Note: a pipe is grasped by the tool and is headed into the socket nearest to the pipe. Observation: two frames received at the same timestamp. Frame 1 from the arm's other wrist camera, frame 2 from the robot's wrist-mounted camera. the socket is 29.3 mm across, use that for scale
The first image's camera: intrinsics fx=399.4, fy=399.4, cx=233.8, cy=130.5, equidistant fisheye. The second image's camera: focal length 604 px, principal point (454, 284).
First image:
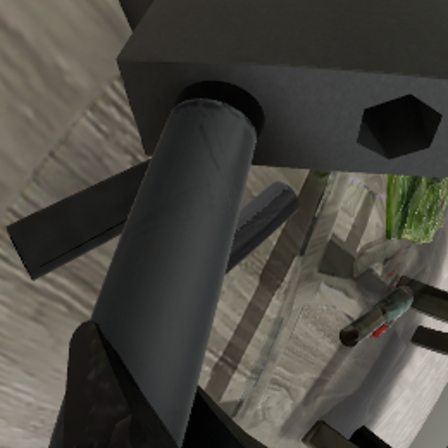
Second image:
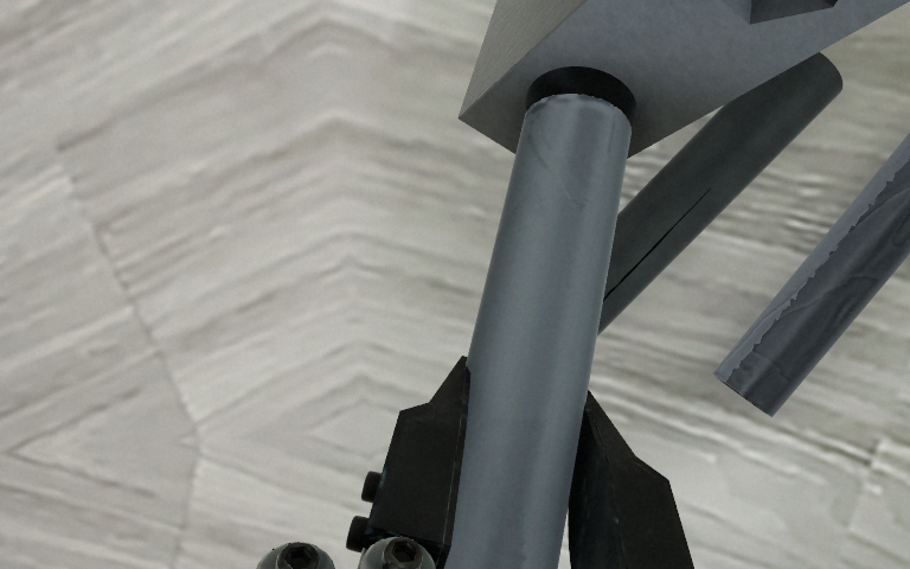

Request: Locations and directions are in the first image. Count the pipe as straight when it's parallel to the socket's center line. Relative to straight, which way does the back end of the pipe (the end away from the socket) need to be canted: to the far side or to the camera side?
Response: Camera side
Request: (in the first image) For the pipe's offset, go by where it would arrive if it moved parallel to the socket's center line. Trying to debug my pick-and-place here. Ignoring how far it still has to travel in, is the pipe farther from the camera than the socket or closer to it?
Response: Farther
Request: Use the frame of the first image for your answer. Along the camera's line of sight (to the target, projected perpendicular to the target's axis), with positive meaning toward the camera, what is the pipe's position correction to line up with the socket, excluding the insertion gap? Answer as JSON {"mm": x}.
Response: {"mm": 1.4}
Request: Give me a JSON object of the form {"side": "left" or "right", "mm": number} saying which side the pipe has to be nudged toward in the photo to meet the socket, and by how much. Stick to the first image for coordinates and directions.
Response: {"side": "right", "mm": 0.8}
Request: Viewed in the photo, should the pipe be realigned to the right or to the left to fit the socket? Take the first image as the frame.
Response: Right
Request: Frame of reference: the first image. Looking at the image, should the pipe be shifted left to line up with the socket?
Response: No
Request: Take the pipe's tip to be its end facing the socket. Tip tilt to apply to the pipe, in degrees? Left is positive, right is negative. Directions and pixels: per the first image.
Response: +2°
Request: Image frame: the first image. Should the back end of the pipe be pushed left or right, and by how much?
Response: Right, 2°
